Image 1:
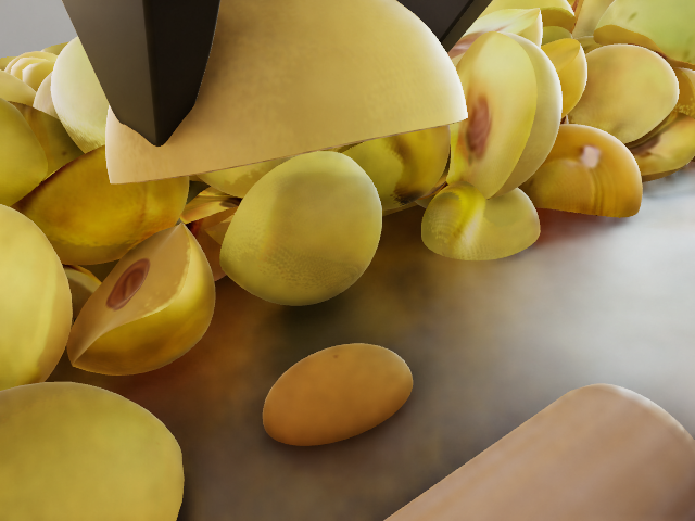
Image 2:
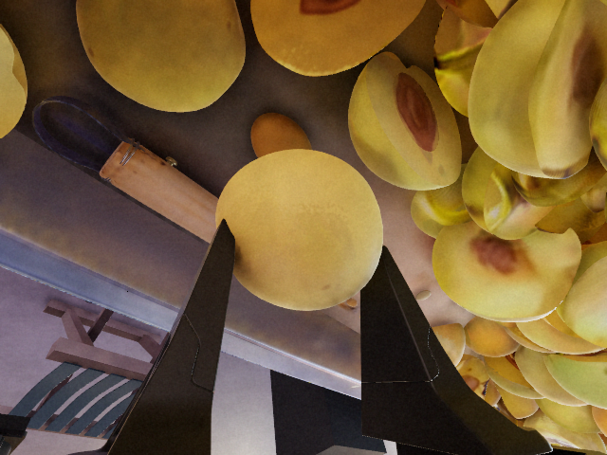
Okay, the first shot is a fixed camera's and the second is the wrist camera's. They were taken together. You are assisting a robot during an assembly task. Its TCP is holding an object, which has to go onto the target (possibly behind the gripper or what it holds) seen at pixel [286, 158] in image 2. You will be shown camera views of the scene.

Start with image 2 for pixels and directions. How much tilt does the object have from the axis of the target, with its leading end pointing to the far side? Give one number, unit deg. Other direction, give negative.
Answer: 1
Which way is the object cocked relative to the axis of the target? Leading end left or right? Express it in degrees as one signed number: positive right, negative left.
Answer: -4
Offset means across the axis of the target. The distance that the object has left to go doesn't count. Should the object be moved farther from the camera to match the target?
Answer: No
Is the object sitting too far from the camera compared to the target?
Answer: Yes
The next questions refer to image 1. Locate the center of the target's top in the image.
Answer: (332, 358)
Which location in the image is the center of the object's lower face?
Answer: (299, 148)
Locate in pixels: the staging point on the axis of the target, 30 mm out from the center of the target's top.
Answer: (309, 251)
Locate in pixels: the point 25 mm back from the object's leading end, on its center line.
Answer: (270, 11)
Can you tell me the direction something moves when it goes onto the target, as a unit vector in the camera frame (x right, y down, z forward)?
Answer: [0.15, 0.91, 0.39]
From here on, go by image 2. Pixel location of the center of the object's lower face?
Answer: (302, 228)
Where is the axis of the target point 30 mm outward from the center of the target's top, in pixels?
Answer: (293, 191)
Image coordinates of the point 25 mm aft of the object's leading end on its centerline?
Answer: (319, 274)
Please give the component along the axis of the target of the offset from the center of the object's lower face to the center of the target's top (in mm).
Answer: 52.8 mm
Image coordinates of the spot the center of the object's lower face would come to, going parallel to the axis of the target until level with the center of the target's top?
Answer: (287, 162)
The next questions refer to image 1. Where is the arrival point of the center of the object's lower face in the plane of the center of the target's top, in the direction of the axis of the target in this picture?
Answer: (340, 356)
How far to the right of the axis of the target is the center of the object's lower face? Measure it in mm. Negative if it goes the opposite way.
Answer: 2.3
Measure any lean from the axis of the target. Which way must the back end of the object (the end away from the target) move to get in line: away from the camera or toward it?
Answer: Toward it
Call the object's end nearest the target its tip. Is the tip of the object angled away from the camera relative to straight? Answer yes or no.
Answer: no
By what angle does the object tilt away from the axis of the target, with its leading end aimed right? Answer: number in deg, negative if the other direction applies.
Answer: 1
